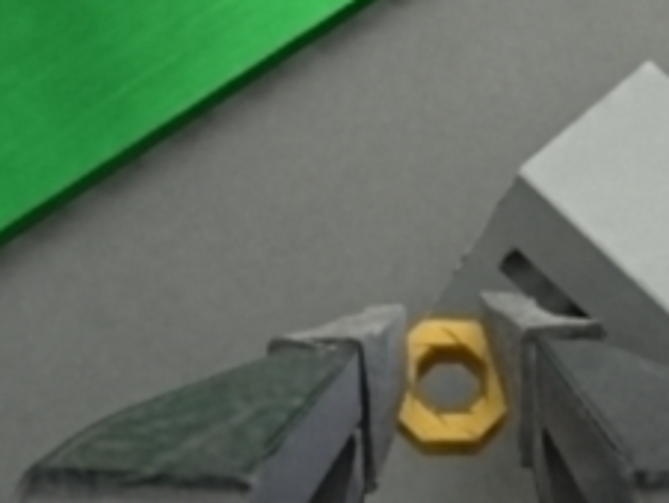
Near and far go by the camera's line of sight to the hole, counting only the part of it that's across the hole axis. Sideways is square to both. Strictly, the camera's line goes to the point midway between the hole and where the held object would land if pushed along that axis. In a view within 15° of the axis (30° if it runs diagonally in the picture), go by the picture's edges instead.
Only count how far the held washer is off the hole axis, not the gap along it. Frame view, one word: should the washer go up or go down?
down

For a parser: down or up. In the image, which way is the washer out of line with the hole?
up

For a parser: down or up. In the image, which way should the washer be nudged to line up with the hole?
down

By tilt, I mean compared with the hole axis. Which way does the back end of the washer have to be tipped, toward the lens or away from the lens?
Toward the lens

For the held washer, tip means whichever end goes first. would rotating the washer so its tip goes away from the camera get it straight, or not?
yes

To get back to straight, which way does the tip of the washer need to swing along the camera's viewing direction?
Away from the camera

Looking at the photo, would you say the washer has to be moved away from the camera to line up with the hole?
Yes

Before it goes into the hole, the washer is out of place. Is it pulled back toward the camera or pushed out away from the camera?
Pulled back

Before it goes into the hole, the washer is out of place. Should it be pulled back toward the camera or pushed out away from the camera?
Pushed out

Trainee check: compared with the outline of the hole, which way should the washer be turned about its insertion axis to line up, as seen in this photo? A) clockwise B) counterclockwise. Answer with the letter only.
A

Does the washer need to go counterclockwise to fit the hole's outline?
No
